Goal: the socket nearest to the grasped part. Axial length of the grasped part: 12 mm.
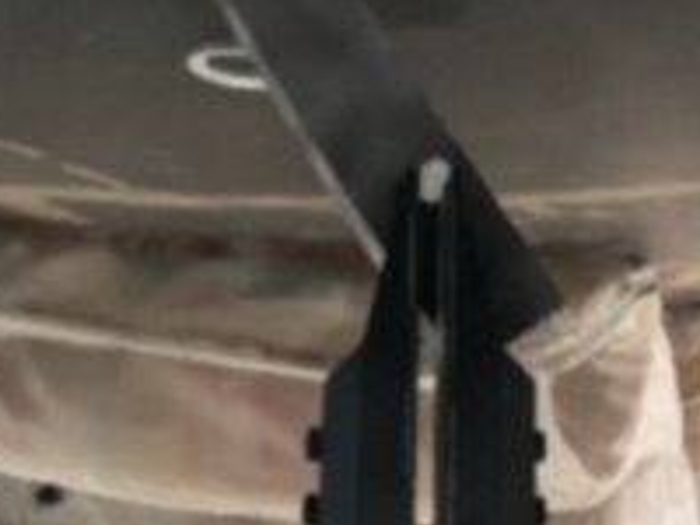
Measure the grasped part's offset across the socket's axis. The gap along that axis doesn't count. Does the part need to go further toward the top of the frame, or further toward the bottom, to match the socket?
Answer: Further toward the bottom
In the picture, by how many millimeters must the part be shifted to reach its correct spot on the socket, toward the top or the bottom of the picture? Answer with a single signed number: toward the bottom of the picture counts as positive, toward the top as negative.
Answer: +1.1 mm
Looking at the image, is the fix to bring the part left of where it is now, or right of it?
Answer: The fix is to bring it left.
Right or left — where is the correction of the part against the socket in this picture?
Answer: Left
